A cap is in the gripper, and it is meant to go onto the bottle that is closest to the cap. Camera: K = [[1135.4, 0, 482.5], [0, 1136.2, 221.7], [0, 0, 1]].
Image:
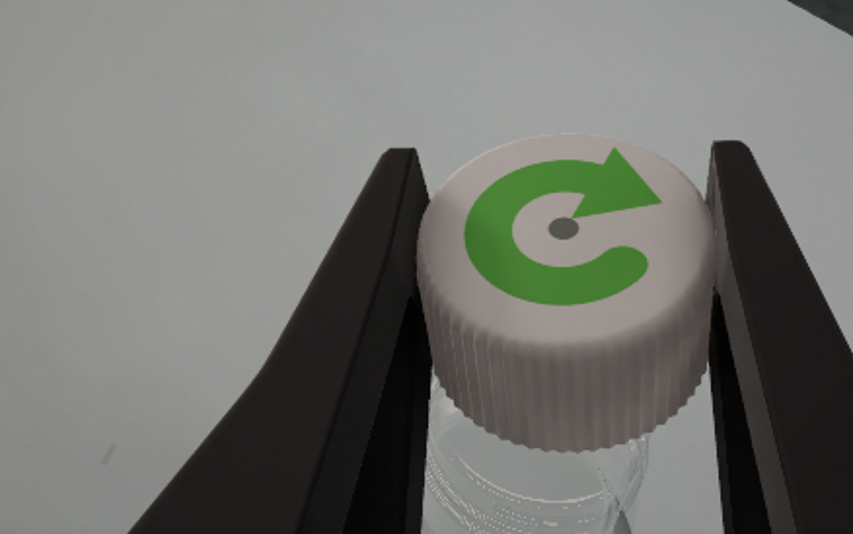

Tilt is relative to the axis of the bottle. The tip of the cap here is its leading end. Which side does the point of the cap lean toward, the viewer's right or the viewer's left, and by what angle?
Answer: The viewer's right, 12.7°

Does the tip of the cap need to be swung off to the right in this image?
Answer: No.

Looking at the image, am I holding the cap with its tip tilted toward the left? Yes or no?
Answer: No

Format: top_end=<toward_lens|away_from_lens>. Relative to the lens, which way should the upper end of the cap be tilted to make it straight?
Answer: top_end=away_from_lens

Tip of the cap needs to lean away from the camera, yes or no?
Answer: No
